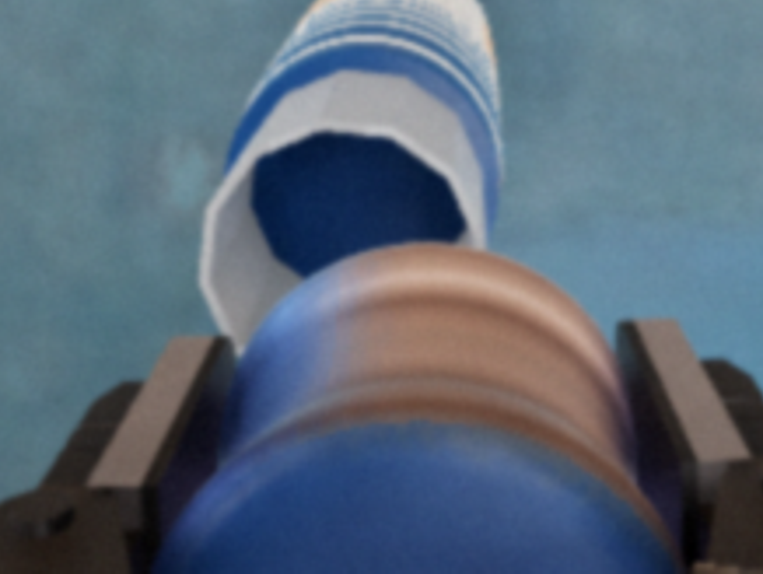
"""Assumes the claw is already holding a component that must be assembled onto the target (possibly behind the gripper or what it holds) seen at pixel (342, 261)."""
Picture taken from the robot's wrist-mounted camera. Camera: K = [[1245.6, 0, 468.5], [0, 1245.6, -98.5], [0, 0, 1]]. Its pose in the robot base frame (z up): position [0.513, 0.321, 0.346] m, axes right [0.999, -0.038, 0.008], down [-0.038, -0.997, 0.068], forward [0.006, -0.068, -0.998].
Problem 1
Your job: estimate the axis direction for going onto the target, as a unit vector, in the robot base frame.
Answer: [0.00, 0.00, -1.00]

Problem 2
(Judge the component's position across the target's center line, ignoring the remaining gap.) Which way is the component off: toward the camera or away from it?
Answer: Away from the camera, 6.5 mm.

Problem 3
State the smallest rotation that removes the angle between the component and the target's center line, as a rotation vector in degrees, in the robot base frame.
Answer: [-5, 0, 0]

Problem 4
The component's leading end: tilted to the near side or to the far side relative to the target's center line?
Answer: Near side

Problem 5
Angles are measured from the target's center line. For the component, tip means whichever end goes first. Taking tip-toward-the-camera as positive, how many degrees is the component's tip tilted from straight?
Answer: 5 degrees

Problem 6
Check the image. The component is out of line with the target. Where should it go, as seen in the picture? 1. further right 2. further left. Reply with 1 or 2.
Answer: 2

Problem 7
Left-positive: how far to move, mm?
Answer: 14.0 mm
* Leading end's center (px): (428, 435)
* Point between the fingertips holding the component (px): (427, 423)
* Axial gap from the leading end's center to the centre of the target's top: 33.0 mm
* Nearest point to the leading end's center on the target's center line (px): (315, 363)
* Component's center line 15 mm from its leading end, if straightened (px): (425, 508)
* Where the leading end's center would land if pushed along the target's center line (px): (434, 319)
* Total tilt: 5°
